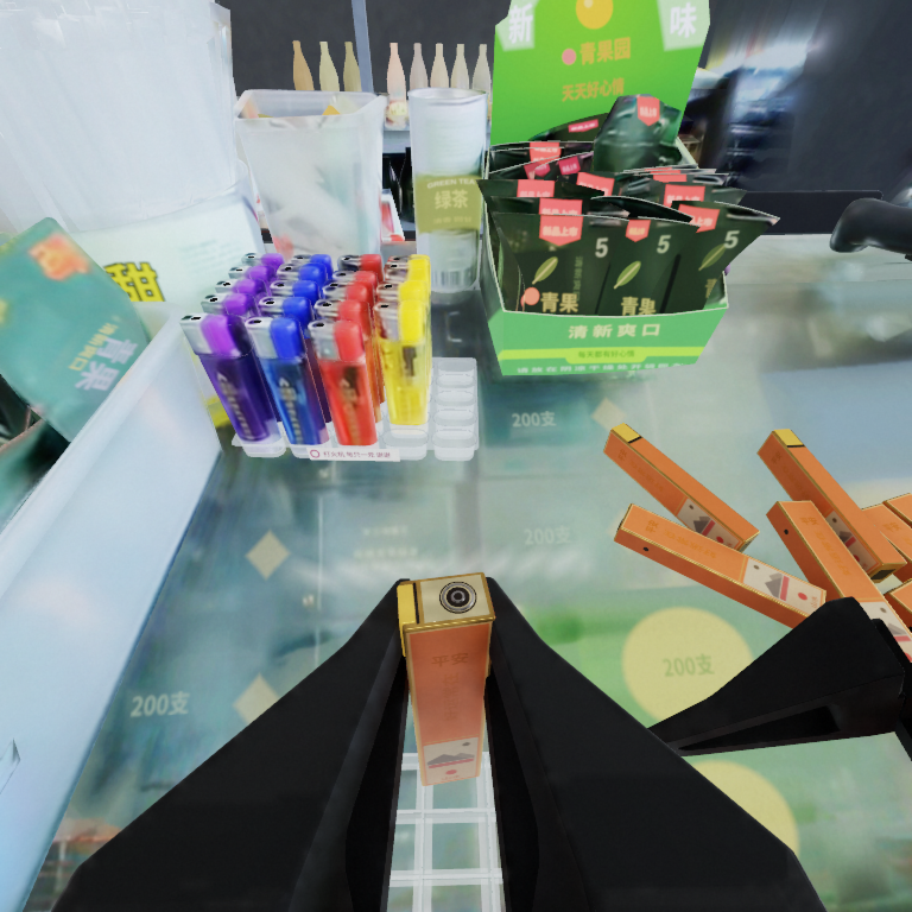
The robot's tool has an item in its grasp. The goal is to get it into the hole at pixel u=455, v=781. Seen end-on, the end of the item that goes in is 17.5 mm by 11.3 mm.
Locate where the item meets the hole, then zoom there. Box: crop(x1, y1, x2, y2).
crop(310, 630, 540, 860)
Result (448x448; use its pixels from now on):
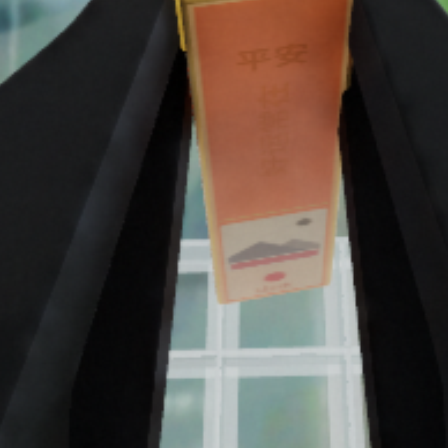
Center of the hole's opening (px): (282, 295)
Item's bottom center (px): (270, 254)
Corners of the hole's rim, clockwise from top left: (224, 247), (337, 243), (344, 345), (223, 350)
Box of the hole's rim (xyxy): [223, 243, 344, 350]
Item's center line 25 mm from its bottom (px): (268, 184)
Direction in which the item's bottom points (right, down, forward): [0.00, 0.79, 0.61]
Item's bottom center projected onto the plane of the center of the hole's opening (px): (270, 259)

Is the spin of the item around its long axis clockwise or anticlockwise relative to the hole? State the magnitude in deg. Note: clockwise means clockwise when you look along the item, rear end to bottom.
Anticlockwise, 7°

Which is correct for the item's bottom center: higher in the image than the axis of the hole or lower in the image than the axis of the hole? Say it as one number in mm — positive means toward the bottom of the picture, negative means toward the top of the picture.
-4.6

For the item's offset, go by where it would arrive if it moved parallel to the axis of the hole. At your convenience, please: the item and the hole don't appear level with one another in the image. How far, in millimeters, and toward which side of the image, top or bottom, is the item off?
Toward the top, 4.6 mm

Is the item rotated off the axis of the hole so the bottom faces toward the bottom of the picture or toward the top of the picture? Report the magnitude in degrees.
Down, 9°

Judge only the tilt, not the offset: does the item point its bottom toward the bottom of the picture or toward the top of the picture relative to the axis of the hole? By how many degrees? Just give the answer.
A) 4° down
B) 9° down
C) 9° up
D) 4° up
B
